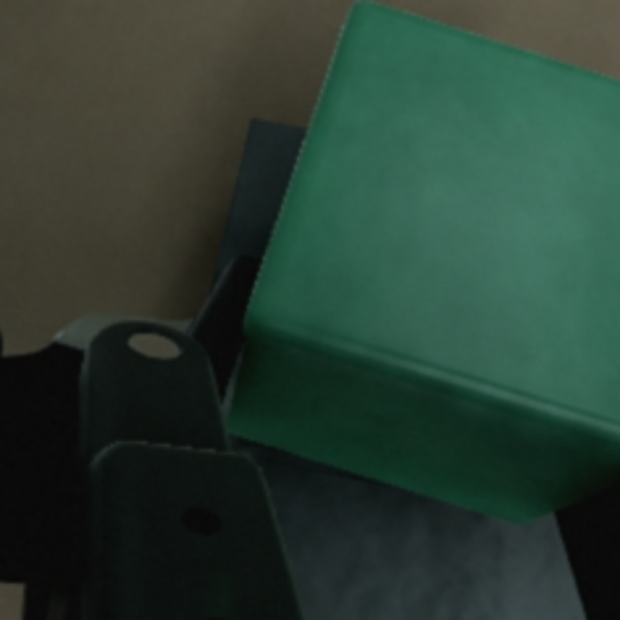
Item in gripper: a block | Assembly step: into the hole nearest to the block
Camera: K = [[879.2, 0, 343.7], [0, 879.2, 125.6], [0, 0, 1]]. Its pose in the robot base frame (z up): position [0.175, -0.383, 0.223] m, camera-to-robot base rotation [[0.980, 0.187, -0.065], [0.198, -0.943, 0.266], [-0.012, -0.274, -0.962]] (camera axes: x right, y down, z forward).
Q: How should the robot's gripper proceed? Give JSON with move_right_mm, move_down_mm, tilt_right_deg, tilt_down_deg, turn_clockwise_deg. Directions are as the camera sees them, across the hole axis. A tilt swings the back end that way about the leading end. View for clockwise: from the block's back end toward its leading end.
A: {"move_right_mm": -0.3, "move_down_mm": 0.4, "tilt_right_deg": -11, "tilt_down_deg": 16, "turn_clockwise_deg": -5}
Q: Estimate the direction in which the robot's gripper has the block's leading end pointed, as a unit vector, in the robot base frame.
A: [-0.13, -0.31, -0.94]
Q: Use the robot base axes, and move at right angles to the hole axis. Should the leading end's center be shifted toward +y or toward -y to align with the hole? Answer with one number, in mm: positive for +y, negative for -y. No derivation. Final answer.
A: -0.5
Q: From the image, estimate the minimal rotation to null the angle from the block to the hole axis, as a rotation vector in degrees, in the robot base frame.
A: [18, -7, 0]
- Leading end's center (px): (406, 331)
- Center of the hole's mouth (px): (401, 337)
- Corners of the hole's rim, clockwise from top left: (294, 175), (559, 227), (520, 516), (232, 453)
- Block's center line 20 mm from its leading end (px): (437, 287)
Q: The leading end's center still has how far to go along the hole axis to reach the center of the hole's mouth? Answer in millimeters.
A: Unclear when looking along the axis: about 0 to 14 mm. A side view would settle it.
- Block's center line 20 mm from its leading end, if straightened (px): (413, 325)
